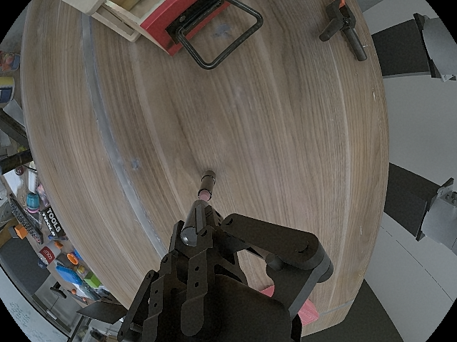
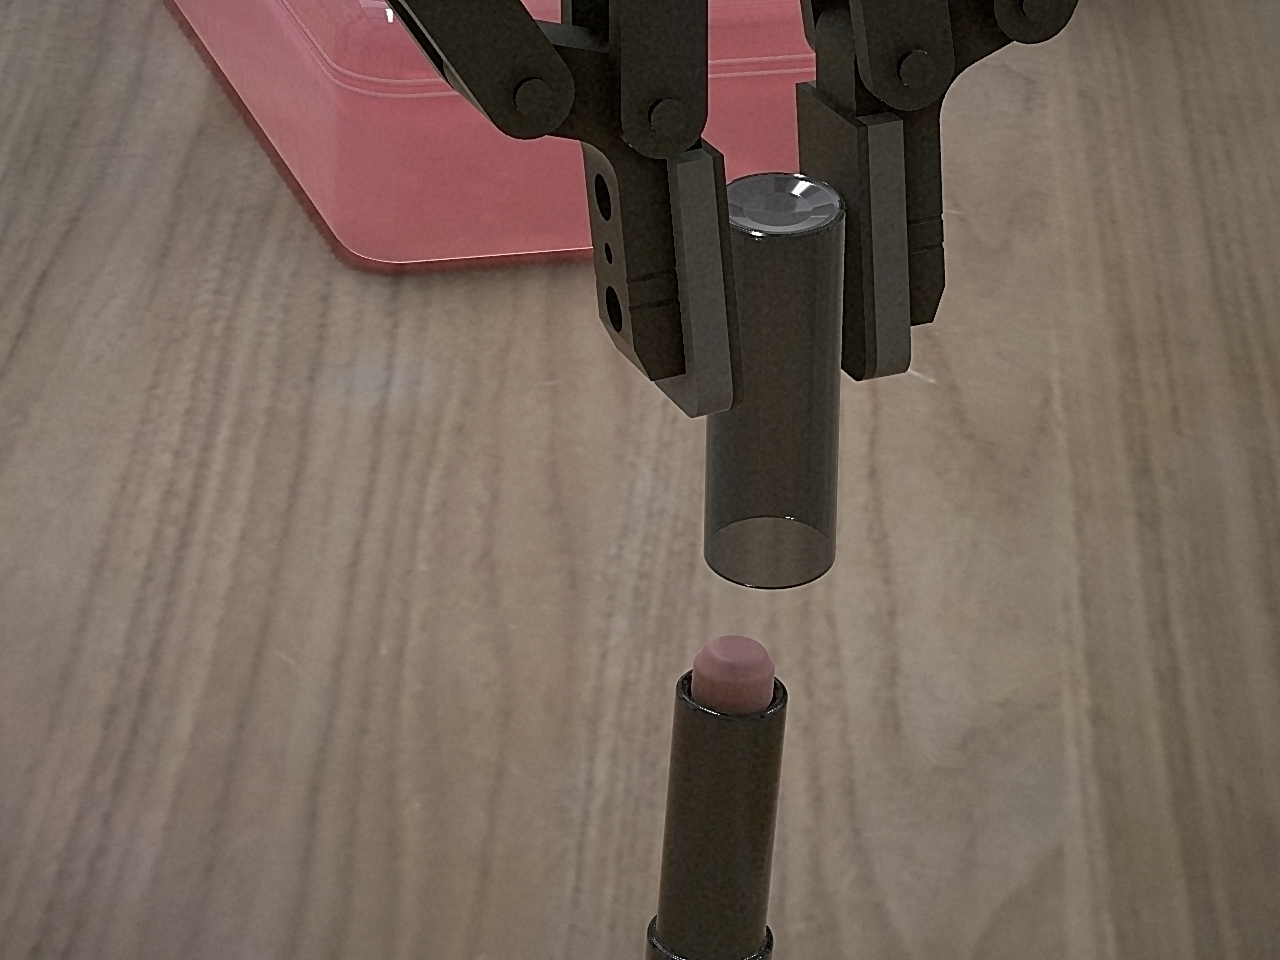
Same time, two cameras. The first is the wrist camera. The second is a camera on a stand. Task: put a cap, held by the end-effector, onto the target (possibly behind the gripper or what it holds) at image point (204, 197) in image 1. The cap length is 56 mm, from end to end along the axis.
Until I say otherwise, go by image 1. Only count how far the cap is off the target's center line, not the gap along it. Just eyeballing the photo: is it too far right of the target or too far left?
It's too far left.
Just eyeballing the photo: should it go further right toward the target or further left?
It should go further right.
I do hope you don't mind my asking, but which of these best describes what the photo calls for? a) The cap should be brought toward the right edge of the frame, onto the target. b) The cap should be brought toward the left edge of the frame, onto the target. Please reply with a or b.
a
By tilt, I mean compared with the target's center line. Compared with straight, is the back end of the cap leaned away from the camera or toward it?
Toward the camera
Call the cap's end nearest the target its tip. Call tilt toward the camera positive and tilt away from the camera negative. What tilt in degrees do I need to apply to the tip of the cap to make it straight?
+7°
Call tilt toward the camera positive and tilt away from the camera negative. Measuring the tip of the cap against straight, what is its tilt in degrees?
-7°
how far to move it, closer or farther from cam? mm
closer, 5.7 mm
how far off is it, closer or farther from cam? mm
farther, 5.7 mm
